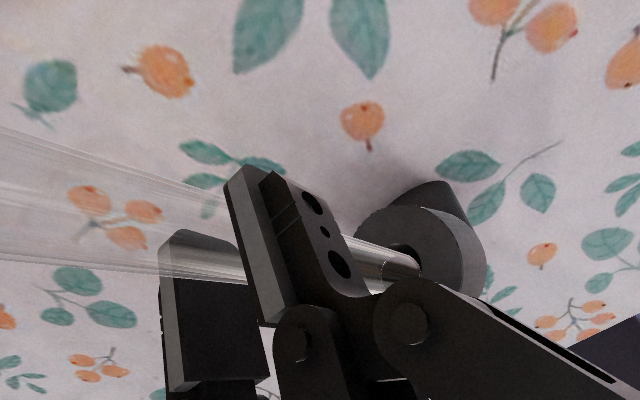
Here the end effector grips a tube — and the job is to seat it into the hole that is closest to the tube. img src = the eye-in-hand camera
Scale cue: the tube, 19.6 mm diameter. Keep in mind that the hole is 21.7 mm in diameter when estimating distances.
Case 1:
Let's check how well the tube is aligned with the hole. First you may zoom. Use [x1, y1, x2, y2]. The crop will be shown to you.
[290, 220, 450, 380]
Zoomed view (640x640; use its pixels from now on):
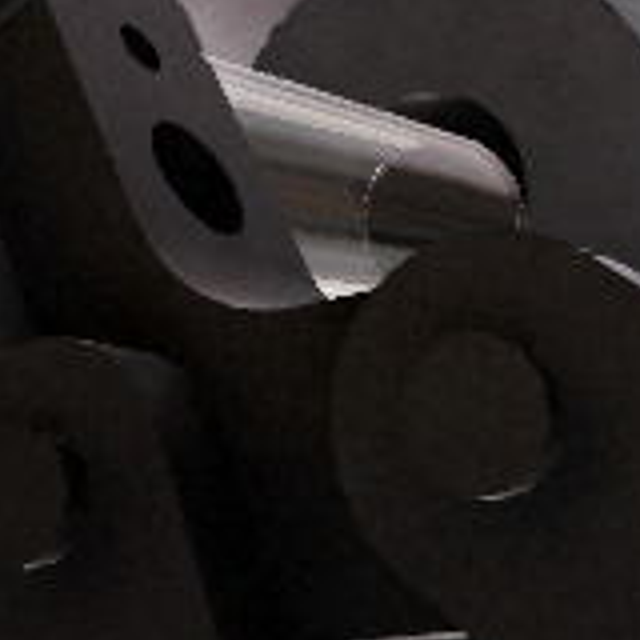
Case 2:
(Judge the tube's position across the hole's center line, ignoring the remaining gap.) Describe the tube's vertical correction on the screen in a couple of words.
Move it up
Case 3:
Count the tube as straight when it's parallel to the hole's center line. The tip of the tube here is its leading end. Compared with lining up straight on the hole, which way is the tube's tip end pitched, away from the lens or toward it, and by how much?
Away from the lens, 2°
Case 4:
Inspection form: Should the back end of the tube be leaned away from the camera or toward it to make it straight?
The back end should be leaned 2° away from the camera.
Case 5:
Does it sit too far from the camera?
No.
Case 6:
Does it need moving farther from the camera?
Yes.
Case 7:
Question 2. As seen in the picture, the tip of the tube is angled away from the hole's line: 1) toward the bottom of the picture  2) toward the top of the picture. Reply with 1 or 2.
1
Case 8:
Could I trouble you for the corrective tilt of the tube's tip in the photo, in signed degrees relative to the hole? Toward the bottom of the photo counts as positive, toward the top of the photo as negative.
-8°
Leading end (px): (440, 225)
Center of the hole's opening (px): (436, 186)
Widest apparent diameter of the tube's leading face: 184 px
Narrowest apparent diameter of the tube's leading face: 167 px
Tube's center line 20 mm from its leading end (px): (354, 207)
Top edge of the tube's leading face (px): (433, 135)
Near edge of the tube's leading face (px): (526, 217)
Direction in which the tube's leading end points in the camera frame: [0.58, 0.24, 0.78]
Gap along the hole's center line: 0.0085 m
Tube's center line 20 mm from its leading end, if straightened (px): (350, 236)
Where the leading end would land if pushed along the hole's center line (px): (473, 221)
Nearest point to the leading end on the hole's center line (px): (402, 188)
